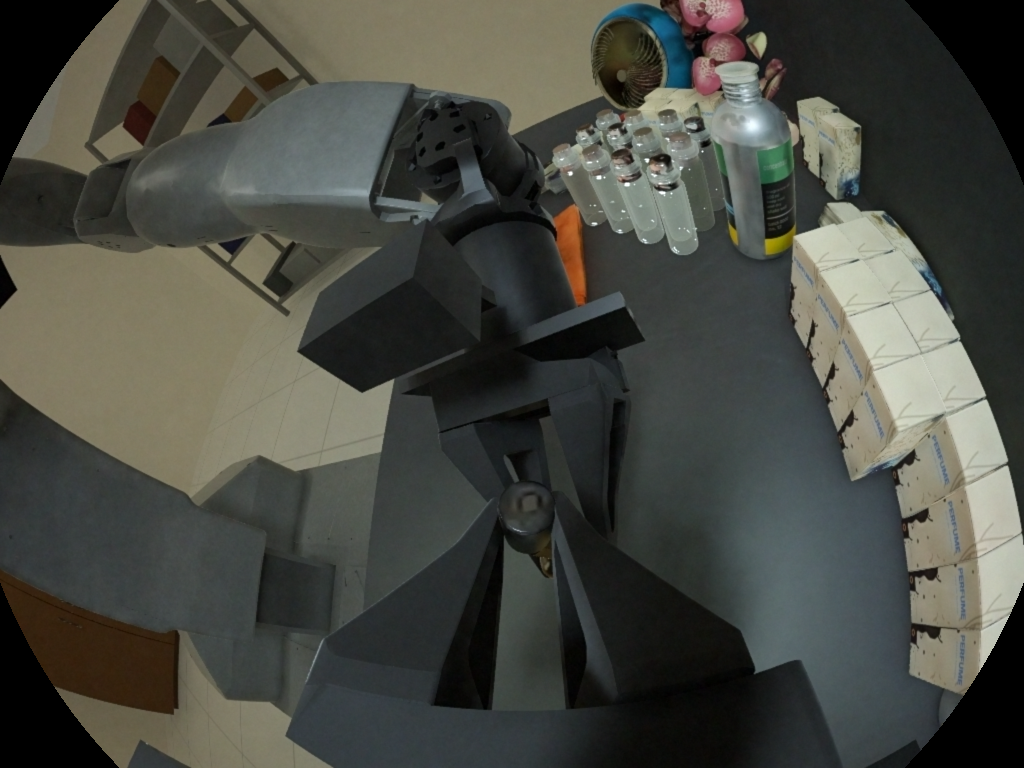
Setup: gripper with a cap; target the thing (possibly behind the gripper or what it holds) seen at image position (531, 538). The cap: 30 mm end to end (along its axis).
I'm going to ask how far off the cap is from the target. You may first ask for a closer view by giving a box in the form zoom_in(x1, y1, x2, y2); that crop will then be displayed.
zoom_in(400, 440, 580, 620)
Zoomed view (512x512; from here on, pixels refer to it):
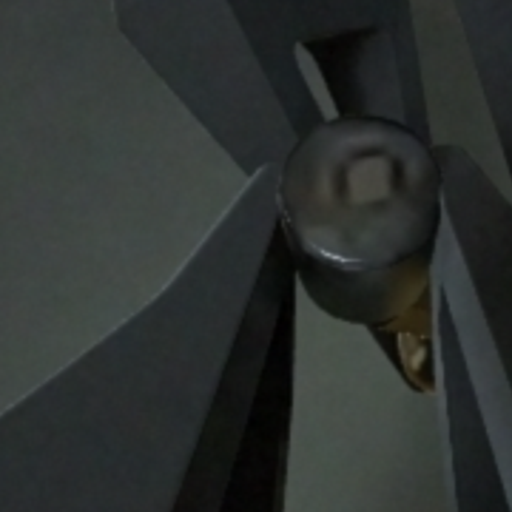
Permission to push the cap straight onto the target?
Not yet. Tilt the cap's tail end 12° down in the image and 24° farther from the camera, pivoting on its leading end. Shift the cap 1.9 mm down in the image. Then push it straight on.
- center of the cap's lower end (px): (364, 261)
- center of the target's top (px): (374, 281)
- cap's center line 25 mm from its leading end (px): (361, 202)
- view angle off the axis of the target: 28°
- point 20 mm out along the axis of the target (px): (289, 254)
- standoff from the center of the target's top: 4.7 mm
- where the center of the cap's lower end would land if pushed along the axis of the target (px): (382, 267)
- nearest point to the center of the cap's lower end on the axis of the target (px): (356, 275)
